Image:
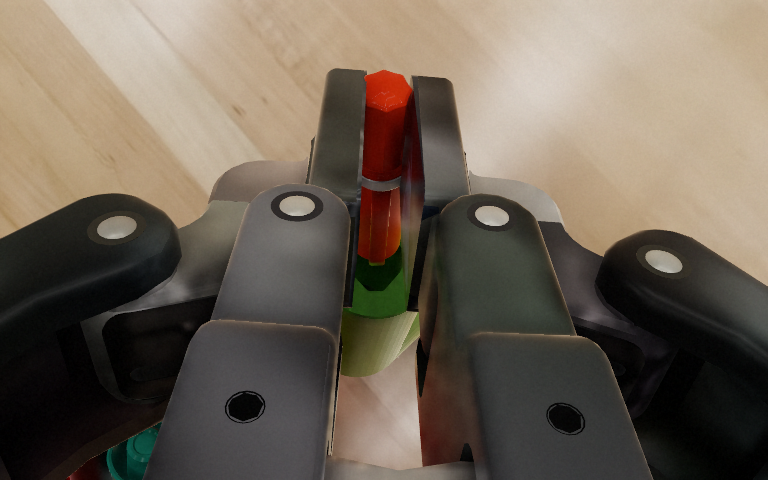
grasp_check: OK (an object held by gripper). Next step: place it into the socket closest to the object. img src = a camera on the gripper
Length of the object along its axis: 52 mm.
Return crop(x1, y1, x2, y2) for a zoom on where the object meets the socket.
crop(280, 110, 490, 320)
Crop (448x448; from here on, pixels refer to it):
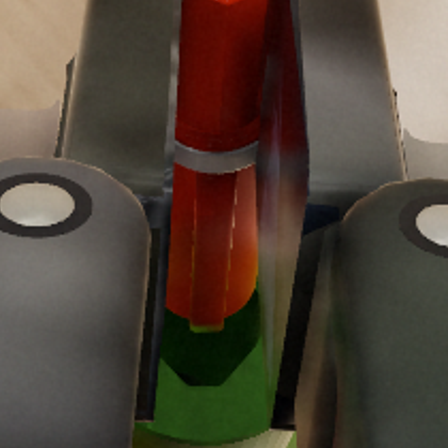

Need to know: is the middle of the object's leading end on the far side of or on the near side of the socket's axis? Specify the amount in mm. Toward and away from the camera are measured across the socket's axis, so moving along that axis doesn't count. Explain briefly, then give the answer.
Leading end at (203, 281), socket at (201, 320)
Gap along the axis ≈ 0.5 mm
Pushed straight in, it lands at (203, 283)
Its miss has a component of 36.2 px to the far side
Scale that way ≈ 8.31 px/mm
Offset = 36.2 / 8.31 = 4.4 mm
Answer: 4.4 mm to the far side

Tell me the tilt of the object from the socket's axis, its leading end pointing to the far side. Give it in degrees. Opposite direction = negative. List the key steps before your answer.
Leading end at (203, 281)
30 mm back along its center line: (214, 126)
If it were straight, that would be at (242, 127)
The difference has a component of 5.7 px to the near side
At about 9.37 px/mm, that's 5.7 / 9.37 = 0.6 mm
Its tail end leans asin(0.6 / 30) = 1° that way, so its leading end points to the far side
Answer: 1

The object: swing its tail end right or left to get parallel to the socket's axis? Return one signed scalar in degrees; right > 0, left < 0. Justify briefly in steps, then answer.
Leading end at (203, 281)
30 mm back along its center line: (214, 126)
If it were straight, that would be at (242, 127)
The difference has a component of 27.5 px left
At about 11.3 px/mm, that's 27.5 / 11.3 = 2.4 mm
Its tail end leans asin(2.4 / 30) = 5° that way, so its leading end points right
Answer: 5

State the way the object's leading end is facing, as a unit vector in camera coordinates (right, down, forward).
[-0.04, 0.46, 0.89]

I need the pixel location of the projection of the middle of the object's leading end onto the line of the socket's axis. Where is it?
(201, 318)
